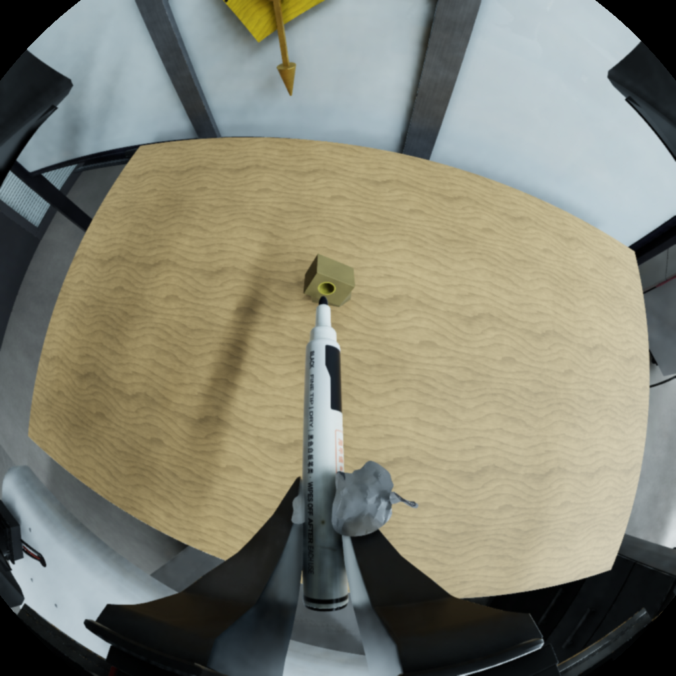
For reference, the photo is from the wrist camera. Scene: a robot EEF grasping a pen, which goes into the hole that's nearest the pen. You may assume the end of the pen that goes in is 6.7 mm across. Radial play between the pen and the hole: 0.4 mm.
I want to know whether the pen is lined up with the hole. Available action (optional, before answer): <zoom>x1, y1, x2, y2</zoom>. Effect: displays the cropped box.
<zoom>270, 260, 370, 360</zoom>
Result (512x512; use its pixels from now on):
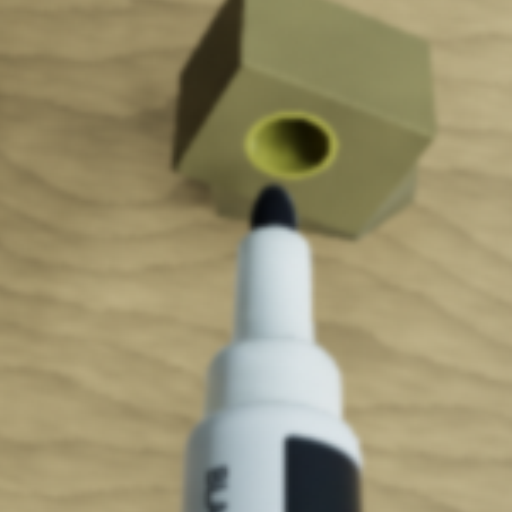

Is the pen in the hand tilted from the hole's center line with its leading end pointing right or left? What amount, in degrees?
0 degrees

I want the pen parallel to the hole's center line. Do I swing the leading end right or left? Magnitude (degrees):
0 degrees

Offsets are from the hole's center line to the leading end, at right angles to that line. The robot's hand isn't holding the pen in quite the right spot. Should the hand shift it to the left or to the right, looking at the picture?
It should shift it to the right.

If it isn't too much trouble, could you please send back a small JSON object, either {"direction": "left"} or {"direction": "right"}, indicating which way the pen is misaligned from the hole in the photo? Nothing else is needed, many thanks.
{"direction": "left"}

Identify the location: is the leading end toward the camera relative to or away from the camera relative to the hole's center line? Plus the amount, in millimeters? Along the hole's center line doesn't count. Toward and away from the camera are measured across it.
0 mm

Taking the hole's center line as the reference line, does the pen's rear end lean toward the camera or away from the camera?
Away

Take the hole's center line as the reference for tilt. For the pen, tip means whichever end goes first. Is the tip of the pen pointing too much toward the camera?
Yes

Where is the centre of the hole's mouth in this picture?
(291, 146)

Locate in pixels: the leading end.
(274, 187)

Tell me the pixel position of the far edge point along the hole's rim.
(290, 173)

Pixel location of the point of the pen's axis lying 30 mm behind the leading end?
(271, 470)

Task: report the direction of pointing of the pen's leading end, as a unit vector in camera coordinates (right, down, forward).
[-0.02, -0.85, 0.53]

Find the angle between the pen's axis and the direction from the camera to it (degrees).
50 degrees

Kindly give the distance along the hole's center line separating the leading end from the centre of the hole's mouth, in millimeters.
6 mm

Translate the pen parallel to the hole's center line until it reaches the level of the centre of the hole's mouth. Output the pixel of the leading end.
(275, 143)

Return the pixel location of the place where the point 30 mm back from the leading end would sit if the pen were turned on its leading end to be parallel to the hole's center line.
(269, 454)

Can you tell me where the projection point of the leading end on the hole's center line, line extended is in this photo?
(290, 189)
